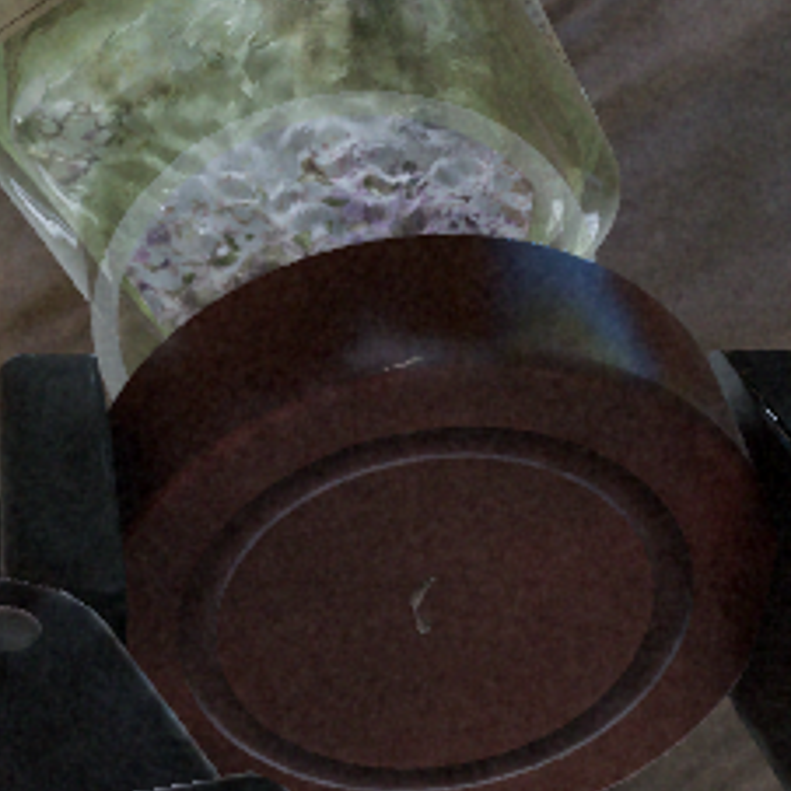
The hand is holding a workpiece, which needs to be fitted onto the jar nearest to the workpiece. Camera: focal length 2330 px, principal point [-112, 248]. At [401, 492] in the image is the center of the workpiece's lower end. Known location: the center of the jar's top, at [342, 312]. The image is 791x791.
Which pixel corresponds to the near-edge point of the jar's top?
[284, 101]
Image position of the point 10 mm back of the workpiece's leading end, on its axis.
[425, 595]
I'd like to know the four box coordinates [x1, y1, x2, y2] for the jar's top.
[93, 92, 597, 508]
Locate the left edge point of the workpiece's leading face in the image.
[87, 563]
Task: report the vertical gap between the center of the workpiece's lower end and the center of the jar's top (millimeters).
20
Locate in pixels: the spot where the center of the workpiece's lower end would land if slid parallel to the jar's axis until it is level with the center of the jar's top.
[356, 329]
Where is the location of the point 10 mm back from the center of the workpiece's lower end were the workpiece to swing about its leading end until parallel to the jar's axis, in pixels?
[427, 586]
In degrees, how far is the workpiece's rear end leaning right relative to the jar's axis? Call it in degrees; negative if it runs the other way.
-1
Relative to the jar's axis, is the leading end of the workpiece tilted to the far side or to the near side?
near side
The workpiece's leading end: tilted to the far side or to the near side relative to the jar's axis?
near side
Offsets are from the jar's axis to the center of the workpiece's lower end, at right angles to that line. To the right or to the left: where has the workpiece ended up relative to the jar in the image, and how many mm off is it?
To the right, 1 mm
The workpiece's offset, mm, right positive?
1 mm
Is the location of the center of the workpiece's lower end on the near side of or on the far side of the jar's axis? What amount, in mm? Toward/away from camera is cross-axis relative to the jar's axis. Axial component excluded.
2 mm to the far side
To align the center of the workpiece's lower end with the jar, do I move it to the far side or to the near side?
near side
